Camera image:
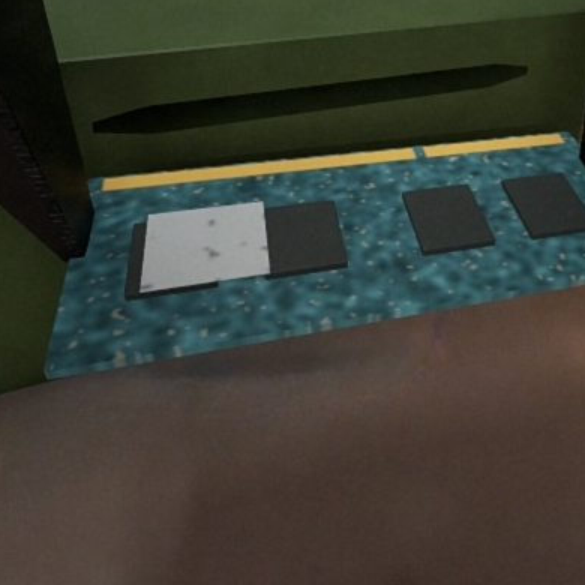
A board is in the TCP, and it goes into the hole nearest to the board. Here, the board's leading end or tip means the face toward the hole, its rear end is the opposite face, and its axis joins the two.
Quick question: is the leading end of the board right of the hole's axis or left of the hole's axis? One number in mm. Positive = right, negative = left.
-1.8
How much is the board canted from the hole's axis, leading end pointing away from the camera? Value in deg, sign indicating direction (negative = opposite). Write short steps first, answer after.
Leading end at (354,155)
20 mm back along its center line: (382,251)
If it were straight, that would be at (399,246)
The difference has a component of 3.6 px toward the camera
At about 5.79 px/mm, that's 3.6 / 5.79 = 0.6 mm
Its rear end leans asin(0.6 / 20) = 2° that way, so its leading end points away from the camera
Final answer: 2
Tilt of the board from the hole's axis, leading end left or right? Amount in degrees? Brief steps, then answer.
Leading end at (354,155)
20 mm back along its center line: (382,251)
If it were straight, that would be at (399,246)
The difference has a component of 17.7 px left
At about 8.45 px/mm, that's 17.7 / 8.45 = 2.1 mm
Its rear end leans asin(2.1 / 20) = 6° that way, so its leading end points right
Final answer: 6° right
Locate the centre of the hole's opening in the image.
(336,95)
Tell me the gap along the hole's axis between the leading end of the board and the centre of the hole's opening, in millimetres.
14.8
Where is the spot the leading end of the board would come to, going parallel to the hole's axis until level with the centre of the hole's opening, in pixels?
(328,104)
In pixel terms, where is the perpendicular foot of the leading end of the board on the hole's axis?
(363,145)
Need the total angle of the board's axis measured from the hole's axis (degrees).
6
